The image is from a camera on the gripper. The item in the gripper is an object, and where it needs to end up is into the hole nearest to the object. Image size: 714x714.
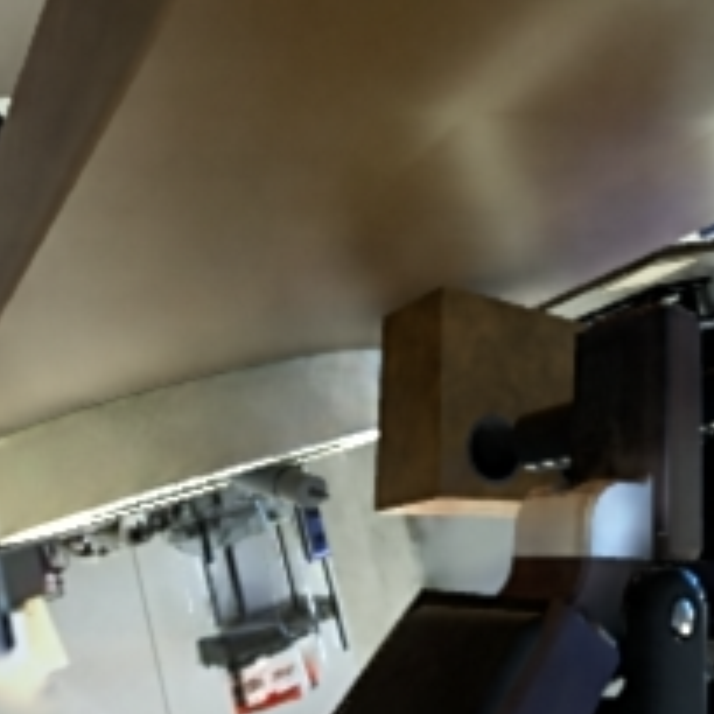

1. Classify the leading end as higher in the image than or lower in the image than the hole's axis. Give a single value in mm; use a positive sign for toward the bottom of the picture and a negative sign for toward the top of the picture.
0
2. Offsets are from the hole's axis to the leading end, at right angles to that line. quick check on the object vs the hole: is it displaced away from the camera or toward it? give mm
toward the camera, 8 mm
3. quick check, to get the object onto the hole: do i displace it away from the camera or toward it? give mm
away from the camera, 8 mm
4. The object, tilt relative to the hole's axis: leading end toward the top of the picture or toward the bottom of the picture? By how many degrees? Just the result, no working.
up, 1.5°
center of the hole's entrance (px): [495, 449]
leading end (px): [535, 440]
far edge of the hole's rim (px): [518, 443]
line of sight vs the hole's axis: 38.8°
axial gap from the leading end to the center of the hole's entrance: 22 mm
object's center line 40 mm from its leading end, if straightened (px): [694, 398]
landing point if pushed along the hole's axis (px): [468, 458]
